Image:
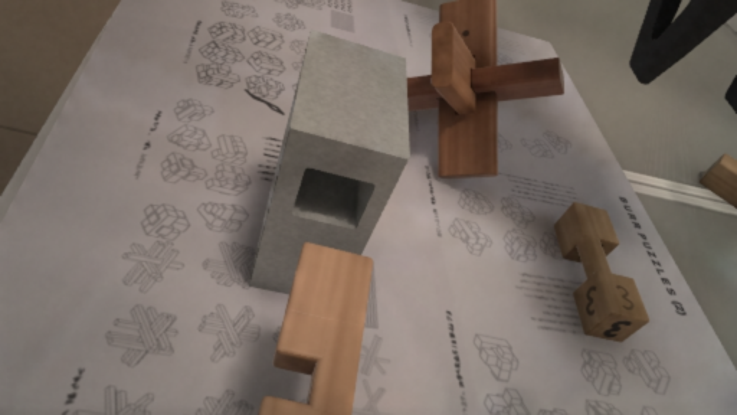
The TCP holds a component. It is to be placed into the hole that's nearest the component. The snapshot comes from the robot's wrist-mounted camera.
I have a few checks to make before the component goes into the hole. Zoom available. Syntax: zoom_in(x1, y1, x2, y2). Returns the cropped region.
zoom_in(110, 15, 510, 415)
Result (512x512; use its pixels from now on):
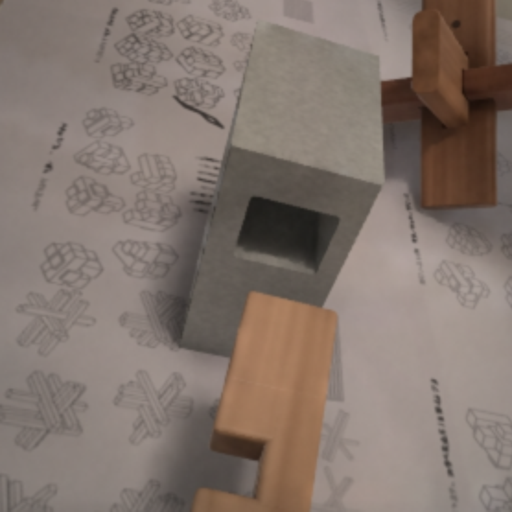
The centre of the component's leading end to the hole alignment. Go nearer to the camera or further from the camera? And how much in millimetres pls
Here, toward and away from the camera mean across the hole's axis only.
nearer, 4.7 mm
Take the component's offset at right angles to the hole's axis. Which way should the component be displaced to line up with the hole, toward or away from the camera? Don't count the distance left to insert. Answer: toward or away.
toward
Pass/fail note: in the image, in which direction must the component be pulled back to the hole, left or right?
Left
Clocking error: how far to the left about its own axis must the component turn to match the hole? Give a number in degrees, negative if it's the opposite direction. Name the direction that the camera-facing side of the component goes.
-4.2
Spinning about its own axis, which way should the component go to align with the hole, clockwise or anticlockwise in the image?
It should go clockwise.
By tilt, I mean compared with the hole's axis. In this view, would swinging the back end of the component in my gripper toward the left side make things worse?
Yes
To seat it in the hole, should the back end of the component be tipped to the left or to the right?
right
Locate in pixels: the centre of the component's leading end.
(286, 324)
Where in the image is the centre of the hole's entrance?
(285, 237)
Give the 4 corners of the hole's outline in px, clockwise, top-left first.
(251, 194), (341, 217), (315, 275), (232, 256)
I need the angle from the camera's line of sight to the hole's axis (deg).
45.7 deg
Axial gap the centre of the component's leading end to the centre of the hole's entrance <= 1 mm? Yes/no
no
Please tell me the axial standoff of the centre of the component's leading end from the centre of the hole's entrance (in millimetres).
20.9 mm
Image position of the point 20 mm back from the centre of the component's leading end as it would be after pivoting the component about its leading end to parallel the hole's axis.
(278, 409)
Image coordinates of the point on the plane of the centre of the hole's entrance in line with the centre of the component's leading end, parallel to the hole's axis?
(293, 252)
